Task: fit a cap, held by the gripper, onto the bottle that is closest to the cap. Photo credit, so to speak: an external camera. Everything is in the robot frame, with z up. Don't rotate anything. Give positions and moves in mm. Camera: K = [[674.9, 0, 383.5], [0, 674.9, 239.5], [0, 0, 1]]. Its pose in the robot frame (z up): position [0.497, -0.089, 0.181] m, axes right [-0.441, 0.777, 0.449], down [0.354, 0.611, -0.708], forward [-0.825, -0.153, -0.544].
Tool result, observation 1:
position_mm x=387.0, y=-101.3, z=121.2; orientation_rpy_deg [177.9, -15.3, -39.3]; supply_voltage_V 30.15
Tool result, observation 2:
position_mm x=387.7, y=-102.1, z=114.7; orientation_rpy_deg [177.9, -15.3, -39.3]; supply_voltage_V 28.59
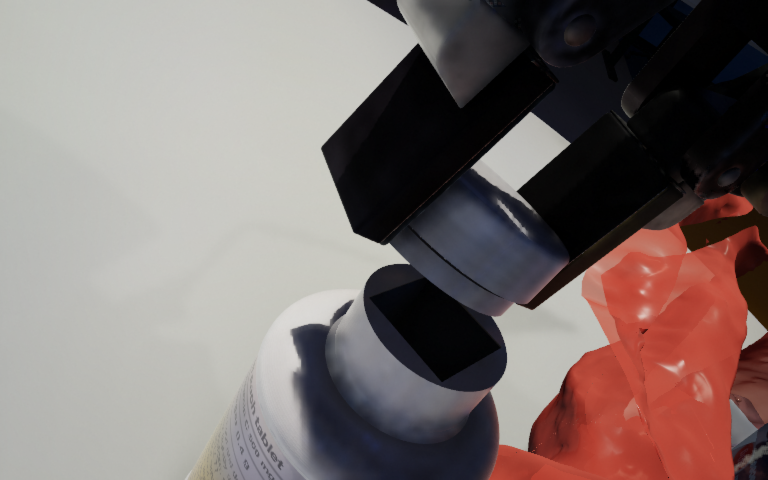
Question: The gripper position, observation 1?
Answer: x=387.0, y=-101.3, z=121.2

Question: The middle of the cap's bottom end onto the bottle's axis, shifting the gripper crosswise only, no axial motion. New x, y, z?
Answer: x=389.1, y=-92.7, z=114.7
